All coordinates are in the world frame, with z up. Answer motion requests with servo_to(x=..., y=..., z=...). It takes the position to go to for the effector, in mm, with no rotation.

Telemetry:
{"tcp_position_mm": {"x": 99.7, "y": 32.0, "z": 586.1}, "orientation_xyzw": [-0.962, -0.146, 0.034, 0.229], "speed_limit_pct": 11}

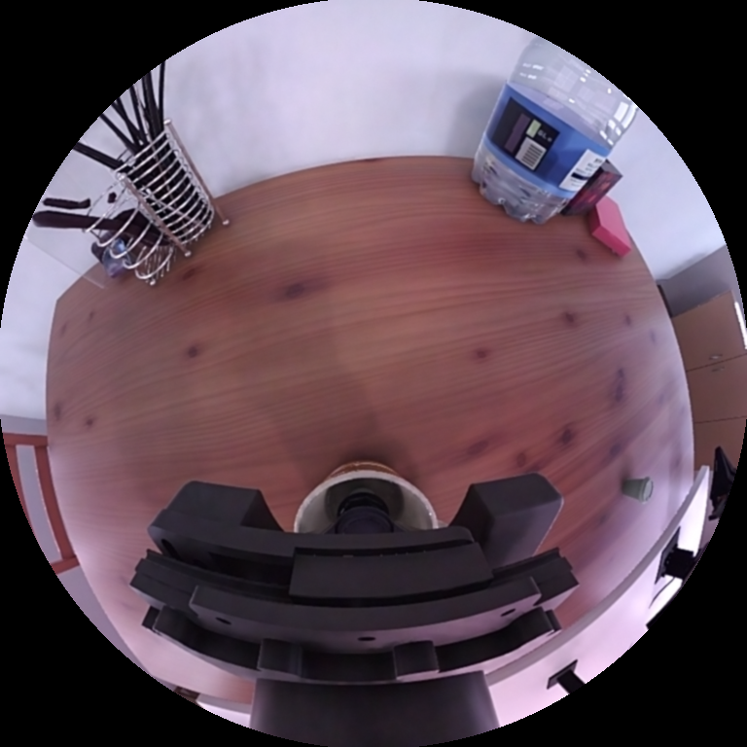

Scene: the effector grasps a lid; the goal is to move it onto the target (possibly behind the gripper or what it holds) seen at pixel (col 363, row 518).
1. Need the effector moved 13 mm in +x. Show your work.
Now at {"x": 99.7, "y": 32.0, "z": 586.1}
Move by {"x": 13.0, "y": 0.0, "z": 0.0}
x: 99.7 + 13.0 = 112.7
y: 32.0 + 0.0 = 32.0
z: 586.1 + 0.0 = 586.1
Final answer: servo_to(x=112.7, y=32.0, z=586.1)
